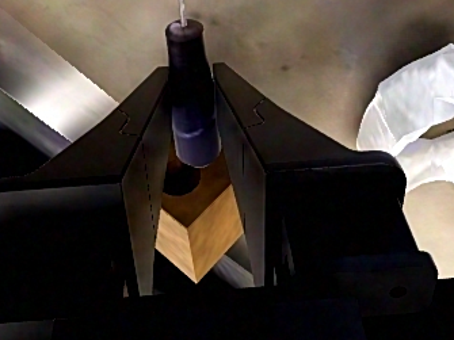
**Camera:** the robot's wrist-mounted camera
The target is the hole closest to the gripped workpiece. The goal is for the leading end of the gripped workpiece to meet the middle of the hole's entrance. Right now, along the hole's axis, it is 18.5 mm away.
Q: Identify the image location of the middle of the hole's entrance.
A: (178, 176)
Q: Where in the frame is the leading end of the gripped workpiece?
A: (199, 157)
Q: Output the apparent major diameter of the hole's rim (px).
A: 45 px
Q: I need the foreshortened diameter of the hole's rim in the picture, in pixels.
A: 36 px
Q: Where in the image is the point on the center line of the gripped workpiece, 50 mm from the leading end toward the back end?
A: (186, 45)
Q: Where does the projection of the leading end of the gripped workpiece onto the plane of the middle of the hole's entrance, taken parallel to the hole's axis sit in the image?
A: (204, 190)
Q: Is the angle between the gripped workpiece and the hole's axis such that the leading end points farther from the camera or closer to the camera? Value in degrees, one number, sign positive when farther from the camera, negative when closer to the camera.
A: -2
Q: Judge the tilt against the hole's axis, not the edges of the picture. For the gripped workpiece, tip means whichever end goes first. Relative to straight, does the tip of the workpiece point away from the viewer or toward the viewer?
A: toward
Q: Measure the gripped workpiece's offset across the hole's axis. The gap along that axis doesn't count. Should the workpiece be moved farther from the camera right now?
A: Yes
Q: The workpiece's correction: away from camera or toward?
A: Away from the camera.
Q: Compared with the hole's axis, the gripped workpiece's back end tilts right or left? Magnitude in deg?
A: Right, 1 degree
